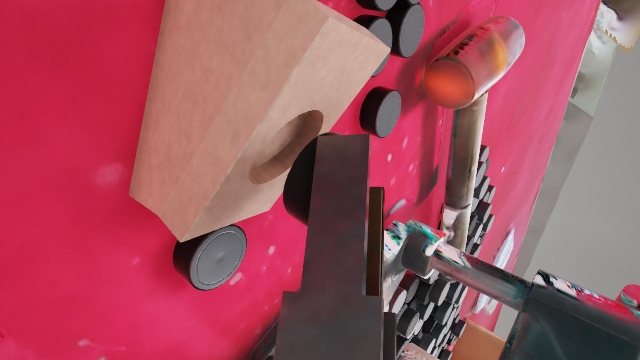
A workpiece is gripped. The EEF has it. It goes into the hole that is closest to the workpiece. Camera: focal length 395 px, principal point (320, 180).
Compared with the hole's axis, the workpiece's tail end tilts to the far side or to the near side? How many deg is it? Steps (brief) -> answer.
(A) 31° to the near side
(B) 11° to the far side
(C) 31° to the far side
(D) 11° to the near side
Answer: Leading end at (312, 173)
10 mm back along its center line: (334, 186)
If it were straight, that would be at (331, 192)
The difference has a component of 1.1 px to the near side
At about 0.57 px/mm, that's 1.1 / 0.57 = 1.9 mm
Its tail end leans asin(1.9 / 10) = 11° that way, so its leading end points to the far side
=> D
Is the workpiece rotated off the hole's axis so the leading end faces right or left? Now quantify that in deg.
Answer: 14° left
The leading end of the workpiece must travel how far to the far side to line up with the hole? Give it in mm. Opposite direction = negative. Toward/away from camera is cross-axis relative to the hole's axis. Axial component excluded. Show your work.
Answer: Leading end at (312, 173), hole at (287, 148)
Gap along the axis ≈ 13.8 mm
Pushed straight in, it lands at (287, 148)
Its miss has a component of 0.2 px to the near side
Scale that way ≈ 0.94 px/mm
Offset = 0.2 / 0.94 = 0.2 mm
=> +0.2
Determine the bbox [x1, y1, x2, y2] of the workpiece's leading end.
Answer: [281, 130, 340, 214]
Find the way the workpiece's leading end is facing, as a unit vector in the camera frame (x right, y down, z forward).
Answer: [-0.79, -0.45, 0.42]
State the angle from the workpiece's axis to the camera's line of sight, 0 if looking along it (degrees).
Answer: 64
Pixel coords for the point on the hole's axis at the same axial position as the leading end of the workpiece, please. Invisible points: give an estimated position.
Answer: (312, 174)
